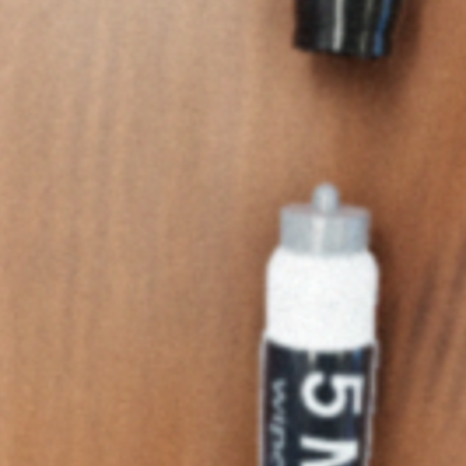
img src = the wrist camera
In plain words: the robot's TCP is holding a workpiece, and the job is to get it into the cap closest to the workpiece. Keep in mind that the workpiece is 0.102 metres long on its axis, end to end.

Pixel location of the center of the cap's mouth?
(342,54)

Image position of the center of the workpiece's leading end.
(326,183)

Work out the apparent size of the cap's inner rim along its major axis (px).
94 px

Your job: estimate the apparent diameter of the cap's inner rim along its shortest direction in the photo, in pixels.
3 px

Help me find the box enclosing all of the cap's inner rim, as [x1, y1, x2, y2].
[295, 49, 388, 60]

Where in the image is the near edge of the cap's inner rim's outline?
(342,53)

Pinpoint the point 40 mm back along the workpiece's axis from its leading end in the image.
(315,434)

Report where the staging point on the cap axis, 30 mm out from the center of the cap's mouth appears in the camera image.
(320,251)

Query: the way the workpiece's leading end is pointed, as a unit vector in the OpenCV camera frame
[0.03, -0.95, -0.30]

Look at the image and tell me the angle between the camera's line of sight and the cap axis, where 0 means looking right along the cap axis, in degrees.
88 degrees

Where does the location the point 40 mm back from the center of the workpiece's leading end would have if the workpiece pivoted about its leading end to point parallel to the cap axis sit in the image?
(297,431)

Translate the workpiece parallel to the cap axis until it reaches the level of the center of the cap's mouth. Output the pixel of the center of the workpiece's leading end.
(340,53)

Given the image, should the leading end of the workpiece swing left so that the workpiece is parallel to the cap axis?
No

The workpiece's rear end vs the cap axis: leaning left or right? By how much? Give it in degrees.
Right, 4 degrees

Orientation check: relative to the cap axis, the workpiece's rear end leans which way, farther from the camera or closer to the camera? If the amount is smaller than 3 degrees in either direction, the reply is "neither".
neither
